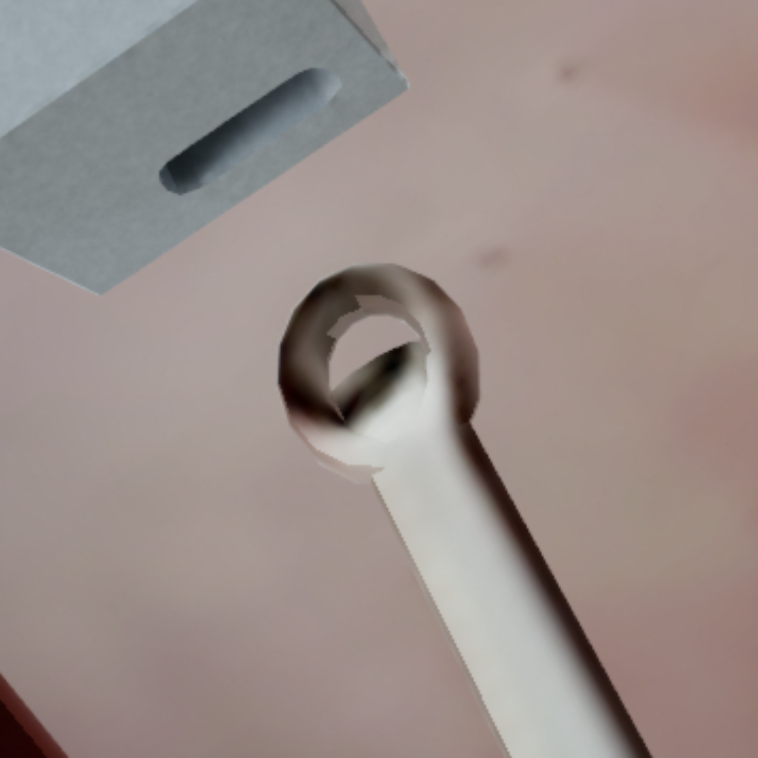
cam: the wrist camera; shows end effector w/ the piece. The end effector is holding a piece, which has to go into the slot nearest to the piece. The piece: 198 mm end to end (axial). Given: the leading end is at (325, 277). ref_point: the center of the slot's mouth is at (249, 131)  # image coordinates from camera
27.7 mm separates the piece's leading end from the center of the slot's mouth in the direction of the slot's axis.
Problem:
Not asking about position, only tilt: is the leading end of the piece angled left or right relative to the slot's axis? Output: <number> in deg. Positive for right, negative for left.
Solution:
0
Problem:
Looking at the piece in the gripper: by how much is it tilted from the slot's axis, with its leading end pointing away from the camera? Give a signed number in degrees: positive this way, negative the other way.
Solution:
0
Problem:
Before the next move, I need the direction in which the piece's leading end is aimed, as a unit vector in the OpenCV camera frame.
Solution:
[-0.46, -0.78, 0.43]
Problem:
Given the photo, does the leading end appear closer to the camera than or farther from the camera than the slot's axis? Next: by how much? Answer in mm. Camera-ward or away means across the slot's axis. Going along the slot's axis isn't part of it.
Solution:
closer, 2.8 mm
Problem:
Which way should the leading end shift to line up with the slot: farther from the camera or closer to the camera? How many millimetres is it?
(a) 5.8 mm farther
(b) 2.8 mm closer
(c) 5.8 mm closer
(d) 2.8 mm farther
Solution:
d
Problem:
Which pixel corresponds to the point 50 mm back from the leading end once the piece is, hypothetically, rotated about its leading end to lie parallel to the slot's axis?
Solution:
(499, 624)
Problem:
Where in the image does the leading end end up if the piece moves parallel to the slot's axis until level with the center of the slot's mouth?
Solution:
(246, 120)
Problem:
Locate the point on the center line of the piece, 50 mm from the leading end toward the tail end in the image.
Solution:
(503, 622)
